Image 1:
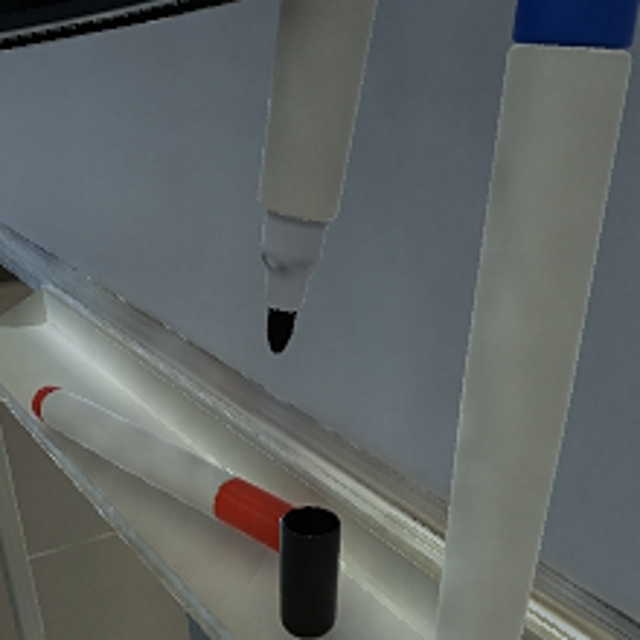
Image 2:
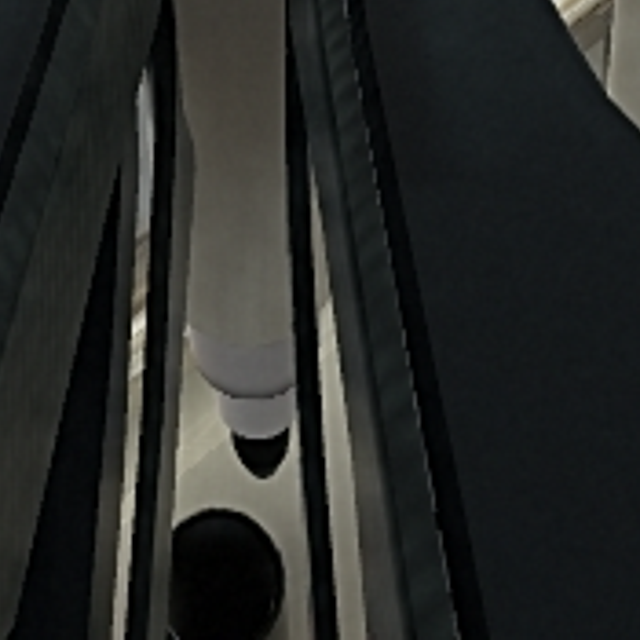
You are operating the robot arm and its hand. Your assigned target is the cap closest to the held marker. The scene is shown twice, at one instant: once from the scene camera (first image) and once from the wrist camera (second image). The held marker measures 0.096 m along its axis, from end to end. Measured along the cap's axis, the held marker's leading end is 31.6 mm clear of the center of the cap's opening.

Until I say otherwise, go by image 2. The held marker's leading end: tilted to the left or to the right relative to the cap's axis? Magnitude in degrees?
Left, 1°
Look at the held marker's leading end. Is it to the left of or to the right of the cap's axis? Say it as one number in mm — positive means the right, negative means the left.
4.1
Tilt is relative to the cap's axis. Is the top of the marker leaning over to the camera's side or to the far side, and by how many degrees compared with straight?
To the far side, 10 degrees.
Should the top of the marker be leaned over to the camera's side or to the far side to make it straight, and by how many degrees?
To the camera's side, 10 degrees.
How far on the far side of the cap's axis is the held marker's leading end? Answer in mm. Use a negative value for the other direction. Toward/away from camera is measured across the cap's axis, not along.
-5.2
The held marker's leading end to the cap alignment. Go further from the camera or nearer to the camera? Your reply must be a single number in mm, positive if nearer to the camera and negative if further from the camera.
-5.2
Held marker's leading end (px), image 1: x=276, y=353
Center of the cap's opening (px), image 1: x=310, y=521
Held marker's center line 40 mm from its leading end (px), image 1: x=323, y=38
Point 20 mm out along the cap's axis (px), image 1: x=309, y=414
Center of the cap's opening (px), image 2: x=216, y=582
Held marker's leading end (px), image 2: x=263, y=468
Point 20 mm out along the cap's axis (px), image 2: x=202, y=469
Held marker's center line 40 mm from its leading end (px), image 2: x=237, y=31
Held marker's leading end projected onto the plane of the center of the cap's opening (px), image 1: x=281, y=535
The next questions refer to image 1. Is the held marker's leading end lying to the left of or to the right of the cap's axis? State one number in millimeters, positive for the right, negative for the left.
-5.0
